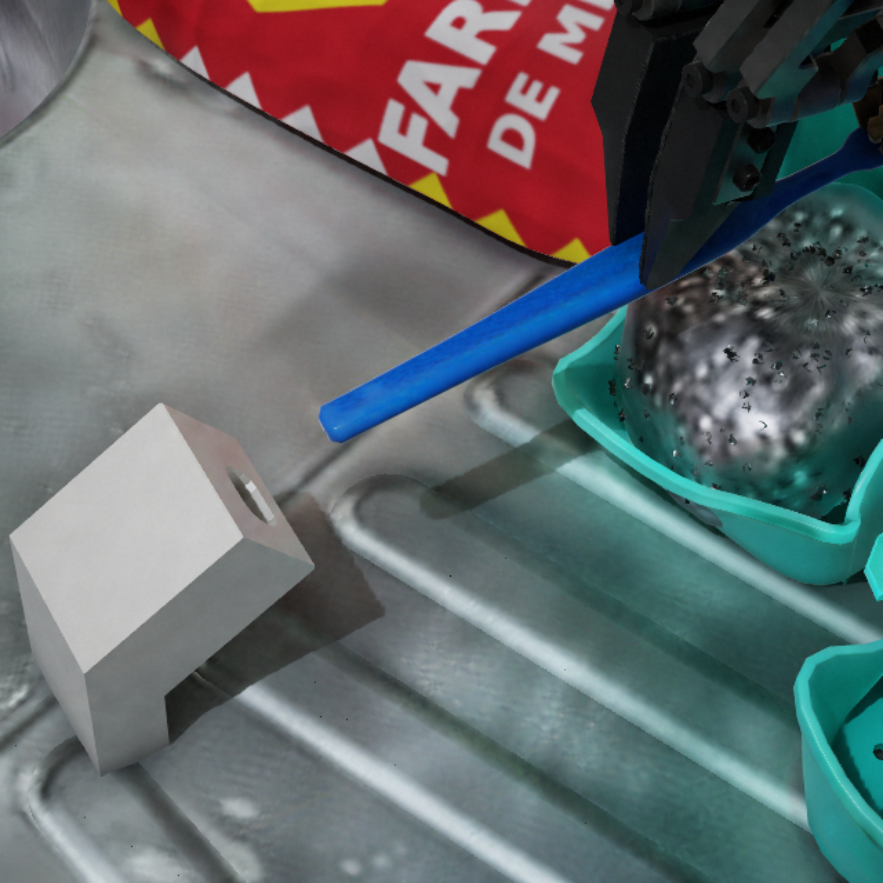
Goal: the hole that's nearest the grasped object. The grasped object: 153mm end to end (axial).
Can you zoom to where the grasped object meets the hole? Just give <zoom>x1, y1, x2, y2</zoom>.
<zoom>140, 210, 500, 570</zoom>
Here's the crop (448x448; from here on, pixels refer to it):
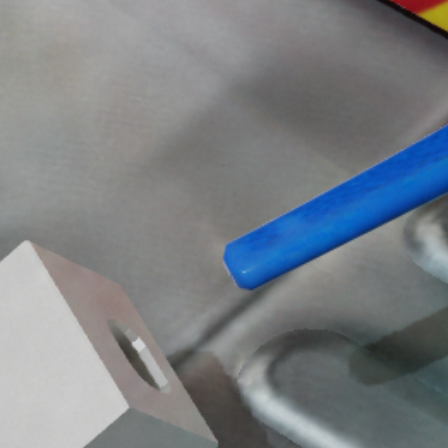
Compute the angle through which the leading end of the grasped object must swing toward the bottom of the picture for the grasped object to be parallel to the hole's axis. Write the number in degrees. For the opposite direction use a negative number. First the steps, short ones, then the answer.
Leading end at [230, 272]
30 mm back along its center line: [390, 188]
If it were straight, that would be at [368, 153]
The difference has a component of 40.8 px toward the bottom of the picture
At about 6.17 px/mm, that's 40.8 / 6.17 = 6.6 mm
Its rear end leans asin(6.6 / 30) = 13° that way, so its leading end points toward the top of the picture
Answer: 13
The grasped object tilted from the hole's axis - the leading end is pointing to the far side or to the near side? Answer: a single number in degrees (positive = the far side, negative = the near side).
-23
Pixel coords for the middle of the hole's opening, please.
[139, 356]
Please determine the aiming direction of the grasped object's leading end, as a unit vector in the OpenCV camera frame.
[-0.86, 0.46, -0.20]
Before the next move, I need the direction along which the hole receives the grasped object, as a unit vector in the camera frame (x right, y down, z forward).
[-0.75, 0.63, 0.20]
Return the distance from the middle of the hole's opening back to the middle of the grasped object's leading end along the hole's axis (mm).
21.0 mm
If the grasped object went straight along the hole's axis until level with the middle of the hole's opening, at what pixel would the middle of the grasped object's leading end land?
[136, 353]
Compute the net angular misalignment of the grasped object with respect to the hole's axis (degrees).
26°
